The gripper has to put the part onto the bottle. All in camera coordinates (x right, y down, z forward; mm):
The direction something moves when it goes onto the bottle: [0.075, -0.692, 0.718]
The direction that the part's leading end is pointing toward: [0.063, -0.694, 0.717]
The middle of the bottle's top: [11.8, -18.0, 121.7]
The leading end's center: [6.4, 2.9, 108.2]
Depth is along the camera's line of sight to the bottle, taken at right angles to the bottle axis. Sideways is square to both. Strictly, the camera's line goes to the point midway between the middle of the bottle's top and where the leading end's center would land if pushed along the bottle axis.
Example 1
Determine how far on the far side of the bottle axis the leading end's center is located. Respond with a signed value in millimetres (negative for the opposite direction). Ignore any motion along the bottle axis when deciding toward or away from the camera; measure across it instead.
5.6

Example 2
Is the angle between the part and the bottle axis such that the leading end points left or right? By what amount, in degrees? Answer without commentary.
left, 1°

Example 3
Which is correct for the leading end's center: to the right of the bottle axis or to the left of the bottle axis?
left
